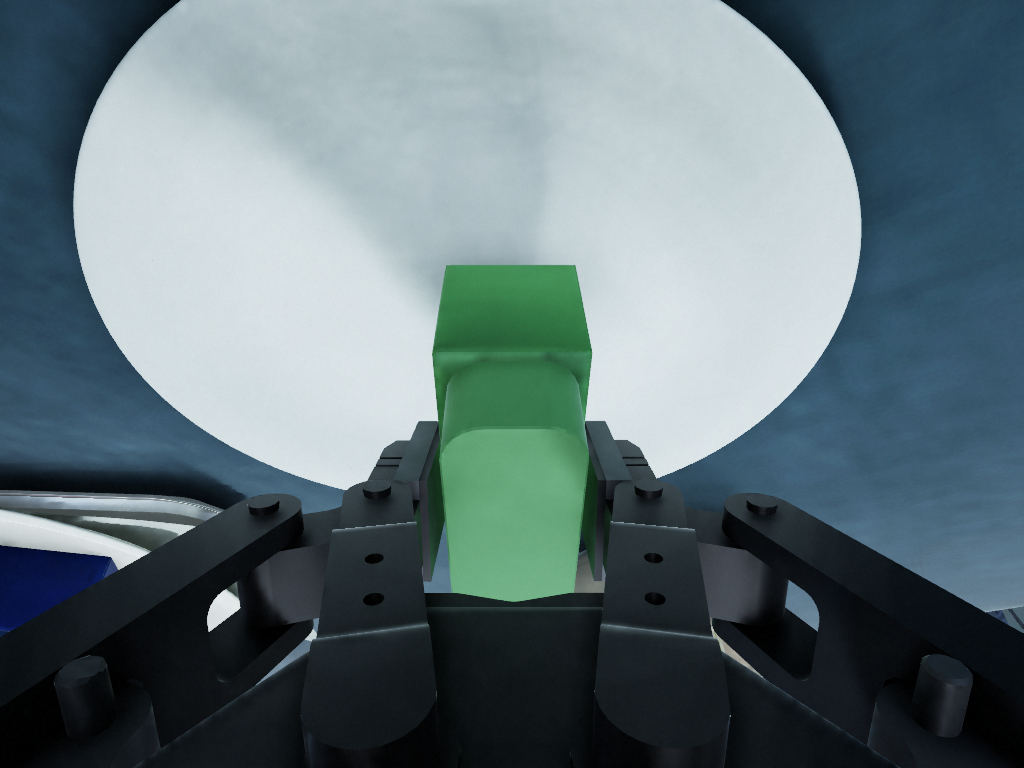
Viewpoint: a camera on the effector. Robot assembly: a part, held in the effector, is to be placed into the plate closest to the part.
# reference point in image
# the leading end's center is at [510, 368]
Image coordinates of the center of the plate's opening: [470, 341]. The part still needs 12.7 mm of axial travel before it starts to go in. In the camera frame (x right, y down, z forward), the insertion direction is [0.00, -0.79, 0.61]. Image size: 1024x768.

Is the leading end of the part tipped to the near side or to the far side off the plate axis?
Far side

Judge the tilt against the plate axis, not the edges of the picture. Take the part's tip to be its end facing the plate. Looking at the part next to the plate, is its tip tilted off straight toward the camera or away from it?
Its tip is tilted off away from the camera.

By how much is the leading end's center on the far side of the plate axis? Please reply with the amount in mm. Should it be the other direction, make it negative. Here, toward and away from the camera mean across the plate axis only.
-3.5

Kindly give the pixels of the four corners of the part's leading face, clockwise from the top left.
[443, 262], [577, 262], [563, 452], [456, 452]

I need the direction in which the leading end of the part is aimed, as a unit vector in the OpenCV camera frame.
[-0.01, -0.62, 0.78]

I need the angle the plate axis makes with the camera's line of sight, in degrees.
48 degrees

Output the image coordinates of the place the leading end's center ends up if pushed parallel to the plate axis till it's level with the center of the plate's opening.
[510, 334]

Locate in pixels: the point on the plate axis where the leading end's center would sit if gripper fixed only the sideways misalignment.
[468, 375]
